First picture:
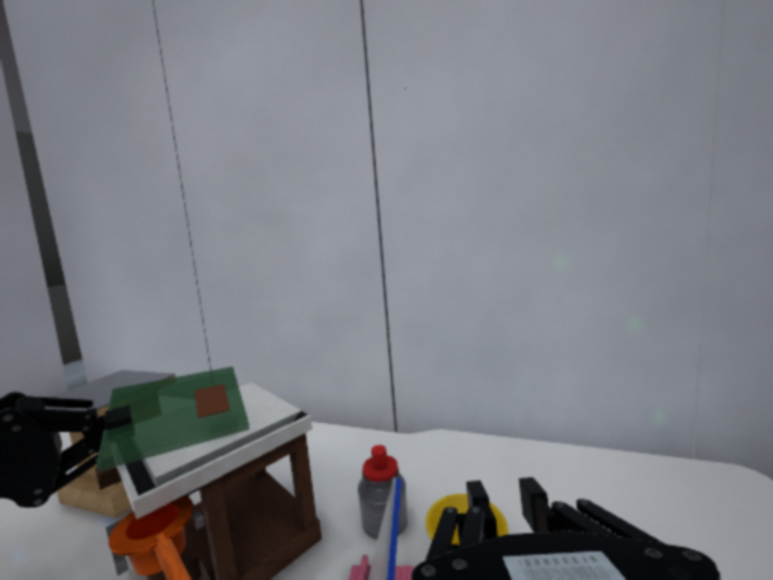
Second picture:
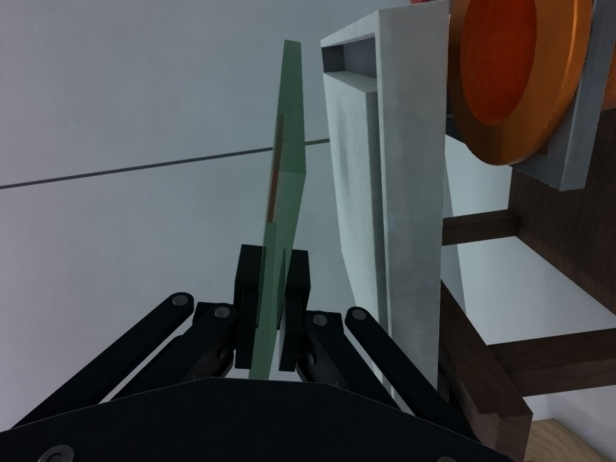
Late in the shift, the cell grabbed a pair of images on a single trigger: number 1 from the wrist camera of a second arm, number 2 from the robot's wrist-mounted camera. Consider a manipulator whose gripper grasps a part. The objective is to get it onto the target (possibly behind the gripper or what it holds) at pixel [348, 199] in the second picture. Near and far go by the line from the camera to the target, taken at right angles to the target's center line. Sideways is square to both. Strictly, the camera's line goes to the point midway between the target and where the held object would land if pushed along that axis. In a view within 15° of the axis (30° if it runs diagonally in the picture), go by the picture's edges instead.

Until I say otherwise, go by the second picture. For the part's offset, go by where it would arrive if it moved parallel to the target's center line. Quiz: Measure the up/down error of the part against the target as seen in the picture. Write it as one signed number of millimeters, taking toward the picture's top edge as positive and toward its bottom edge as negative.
+0.7 mm

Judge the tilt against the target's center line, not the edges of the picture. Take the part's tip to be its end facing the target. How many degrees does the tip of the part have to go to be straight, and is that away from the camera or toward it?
7°, toward the camera

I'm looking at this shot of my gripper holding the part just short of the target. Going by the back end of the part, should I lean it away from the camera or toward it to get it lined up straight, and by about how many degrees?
Away from the camera, 7°

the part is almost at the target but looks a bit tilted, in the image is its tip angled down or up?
its tip is angled down.

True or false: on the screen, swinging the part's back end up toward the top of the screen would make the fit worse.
True

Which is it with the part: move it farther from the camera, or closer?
Move it farther from the camera, 27.2 mm.

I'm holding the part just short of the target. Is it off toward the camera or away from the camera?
It's off toward the camera.
